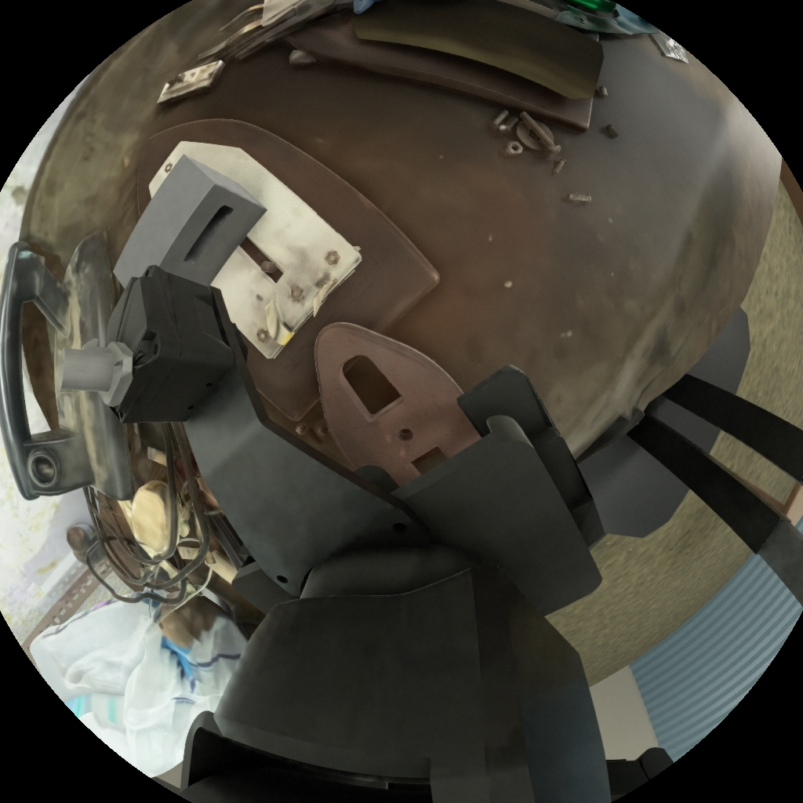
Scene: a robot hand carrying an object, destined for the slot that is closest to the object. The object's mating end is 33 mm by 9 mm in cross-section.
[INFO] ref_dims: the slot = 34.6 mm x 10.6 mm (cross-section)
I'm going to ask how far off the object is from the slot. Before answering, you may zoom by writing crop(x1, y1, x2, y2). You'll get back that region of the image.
crop(120, 90, 560, 530)
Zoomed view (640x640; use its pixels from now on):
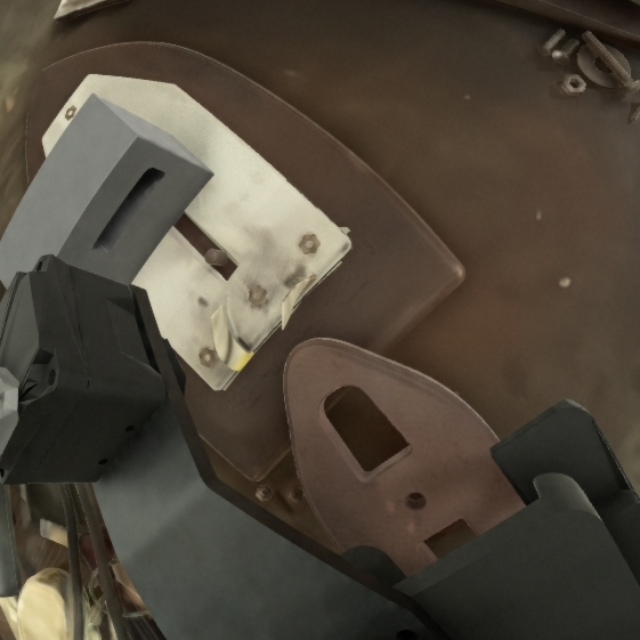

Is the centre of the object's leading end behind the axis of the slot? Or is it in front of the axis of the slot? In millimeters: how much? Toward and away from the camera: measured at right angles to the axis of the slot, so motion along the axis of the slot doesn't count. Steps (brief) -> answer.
Leading end at (298, 345), slot at (126, 211)
Gap along the axis ≈ 74.4 mm
Pushed straight in, it lands at (165, 210)
Its miss has a component of 26.8 px away from the viewer
Scale that way ≈ 1.43 px/mm
Offset = 26.8 / 1.43 = 18.7 mm
Final answer: 18.7 mm behind

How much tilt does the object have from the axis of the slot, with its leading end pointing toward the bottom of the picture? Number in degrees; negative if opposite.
-7

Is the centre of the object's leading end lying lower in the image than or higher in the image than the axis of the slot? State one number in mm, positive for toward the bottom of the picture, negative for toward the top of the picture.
-9.5

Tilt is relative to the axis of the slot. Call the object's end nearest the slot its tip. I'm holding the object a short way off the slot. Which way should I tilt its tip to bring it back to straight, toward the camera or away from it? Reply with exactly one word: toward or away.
away

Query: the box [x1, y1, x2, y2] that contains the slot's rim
[89, 166, 166, 252]

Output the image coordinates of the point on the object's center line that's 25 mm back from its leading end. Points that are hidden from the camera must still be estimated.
(342, 402)

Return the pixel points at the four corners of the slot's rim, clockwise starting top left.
(149, 166), (166, 173), (108, 252), (89, 251)

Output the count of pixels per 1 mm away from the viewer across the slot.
1.6
